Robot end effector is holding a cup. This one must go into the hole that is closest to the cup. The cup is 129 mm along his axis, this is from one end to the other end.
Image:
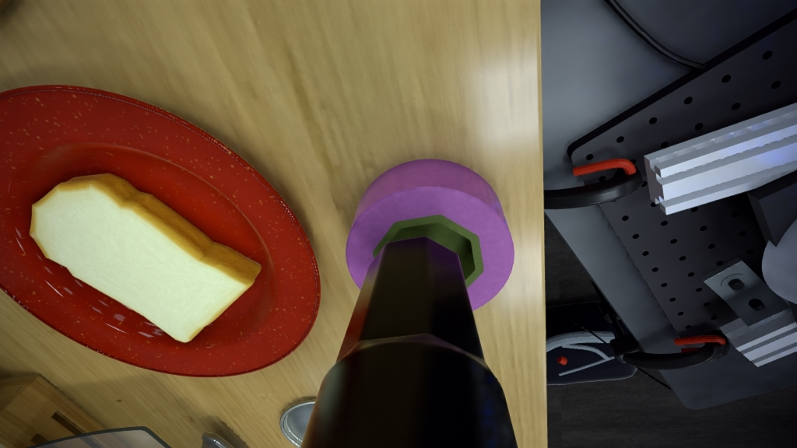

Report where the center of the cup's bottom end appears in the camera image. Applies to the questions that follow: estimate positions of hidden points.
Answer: [416, 274]
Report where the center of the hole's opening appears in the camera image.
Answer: [428, 261]
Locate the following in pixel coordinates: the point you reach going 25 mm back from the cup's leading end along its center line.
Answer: [414, 307]
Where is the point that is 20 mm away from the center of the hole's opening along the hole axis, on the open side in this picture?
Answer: [428, 283]
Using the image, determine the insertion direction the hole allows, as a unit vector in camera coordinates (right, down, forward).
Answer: [0.07, -0.54, 0.84]
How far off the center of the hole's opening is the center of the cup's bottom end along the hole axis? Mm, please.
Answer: 20.6 mm
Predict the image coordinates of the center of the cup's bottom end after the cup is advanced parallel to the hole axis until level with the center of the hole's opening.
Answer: [417, 252]
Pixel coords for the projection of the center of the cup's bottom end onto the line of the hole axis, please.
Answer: [428, 284]
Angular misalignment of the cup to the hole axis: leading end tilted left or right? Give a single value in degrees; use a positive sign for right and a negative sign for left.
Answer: 0
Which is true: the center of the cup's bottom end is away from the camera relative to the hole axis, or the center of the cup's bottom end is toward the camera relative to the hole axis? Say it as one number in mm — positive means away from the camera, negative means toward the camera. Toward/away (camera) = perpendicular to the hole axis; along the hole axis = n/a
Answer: -7.2
